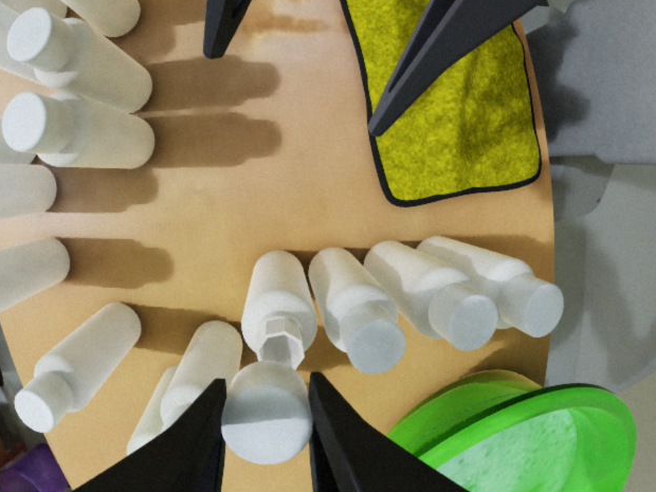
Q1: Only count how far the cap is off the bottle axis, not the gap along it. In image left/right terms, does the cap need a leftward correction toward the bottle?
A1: No
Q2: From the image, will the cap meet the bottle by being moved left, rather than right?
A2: No
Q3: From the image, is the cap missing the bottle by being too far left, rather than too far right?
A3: Yes
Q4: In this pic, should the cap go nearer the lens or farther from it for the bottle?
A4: Farther
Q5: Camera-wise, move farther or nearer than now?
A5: Farther
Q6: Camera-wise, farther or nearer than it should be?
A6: Nearer
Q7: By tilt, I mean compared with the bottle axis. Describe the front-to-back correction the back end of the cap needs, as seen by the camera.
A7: Leaning away from the camera
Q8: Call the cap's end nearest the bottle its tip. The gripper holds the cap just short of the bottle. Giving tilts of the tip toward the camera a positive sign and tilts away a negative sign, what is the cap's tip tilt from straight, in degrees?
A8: -10.2°
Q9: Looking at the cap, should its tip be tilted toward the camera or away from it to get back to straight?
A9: toward
